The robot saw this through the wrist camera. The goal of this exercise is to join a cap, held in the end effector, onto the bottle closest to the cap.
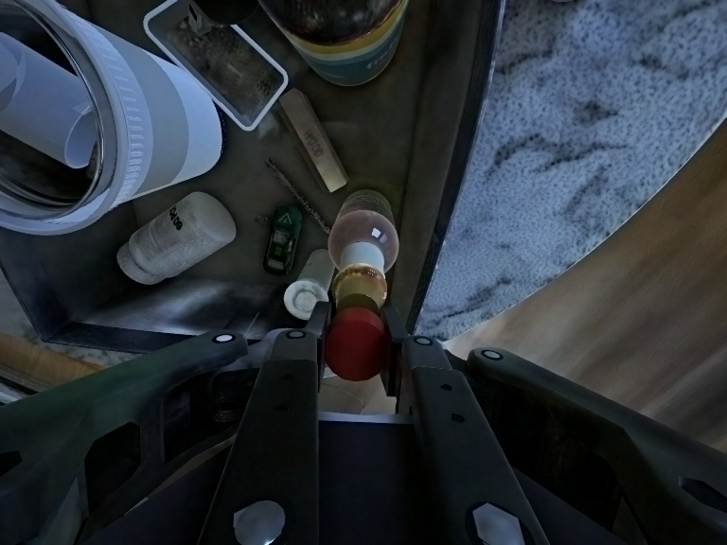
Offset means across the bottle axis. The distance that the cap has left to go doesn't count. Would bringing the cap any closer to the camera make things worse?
No
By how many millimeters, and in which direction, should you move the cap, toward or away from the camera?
5.9 mm toward the camera
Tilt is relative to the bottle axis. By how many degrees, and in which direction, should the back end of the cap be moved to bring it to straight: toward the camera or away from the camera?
13.0°, away from the camera
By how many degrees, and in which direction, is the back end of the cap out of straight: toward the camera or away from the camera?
13.0°, toward the camera
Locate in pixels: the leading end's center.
(356, 335)
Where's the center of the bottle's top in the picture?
(357, 312)
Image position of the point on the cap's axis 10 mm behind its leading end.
(356, 345)
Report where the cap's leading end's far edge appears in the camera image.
(354, 362)
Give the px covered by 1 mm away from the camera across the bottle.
2.0
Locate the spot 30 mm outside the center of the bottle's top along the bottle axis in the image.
(352, 360)
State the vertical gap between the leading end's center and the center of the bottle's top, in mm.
7.9 mm
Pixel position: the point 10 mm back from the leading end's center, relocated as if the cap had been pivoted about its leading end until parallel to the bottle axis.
(355, 351)
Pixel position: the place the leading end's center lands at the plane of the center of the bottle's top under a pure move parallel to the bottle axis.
(357, 324)
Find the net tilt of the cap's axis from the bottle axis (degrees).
13.2 degrees
